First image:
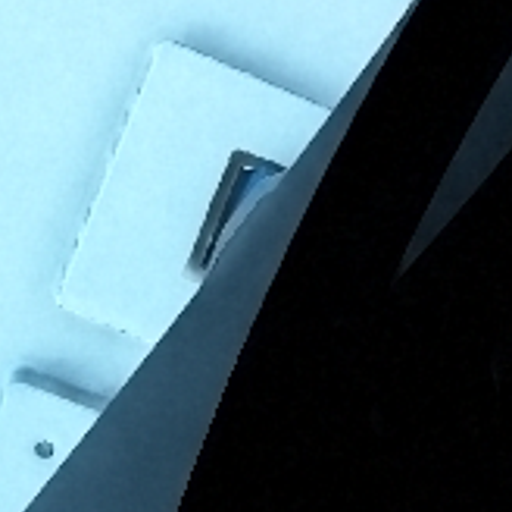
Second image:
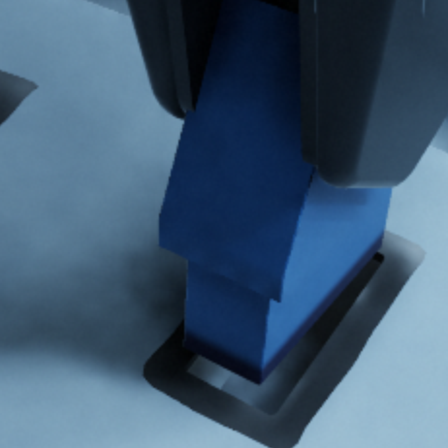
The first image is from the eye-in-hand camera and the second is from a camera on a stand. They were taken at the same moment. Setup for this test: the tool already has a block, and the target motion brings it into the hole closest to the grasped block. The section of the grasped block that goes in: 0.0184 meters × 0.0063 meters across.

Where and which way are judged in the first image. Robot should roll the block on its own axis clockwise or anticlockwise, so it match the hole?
anticlockwise

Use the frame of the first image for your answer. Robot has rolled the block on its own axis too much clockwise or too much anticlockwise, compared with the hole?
clockwise

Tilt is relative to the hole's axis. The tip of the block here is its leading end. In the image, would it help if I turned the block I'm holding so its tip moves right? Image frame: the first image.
Yes

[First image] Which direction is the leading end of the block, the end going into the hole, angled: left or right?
left

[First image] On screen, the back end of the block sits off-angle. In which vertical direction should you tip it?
Up
